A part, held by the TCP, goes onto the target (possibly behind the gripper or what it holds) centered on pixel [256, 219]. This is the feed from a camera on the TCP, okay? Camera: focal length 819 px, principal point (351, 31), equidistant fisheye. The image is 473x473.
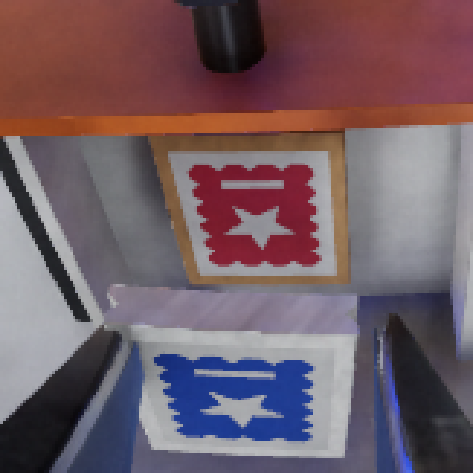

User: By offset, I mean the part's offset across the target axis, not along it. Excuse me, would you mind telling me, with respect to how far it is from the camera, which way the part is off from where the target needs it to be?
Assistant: Too near the camera
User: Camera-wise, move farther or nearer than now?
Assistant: Farther
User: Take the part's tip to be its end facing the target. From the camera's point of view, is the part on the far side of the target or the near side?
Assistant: The near side
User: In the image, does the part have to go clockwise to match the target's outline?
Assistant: No.
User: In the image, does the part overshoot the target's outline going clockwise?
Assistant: Yes.
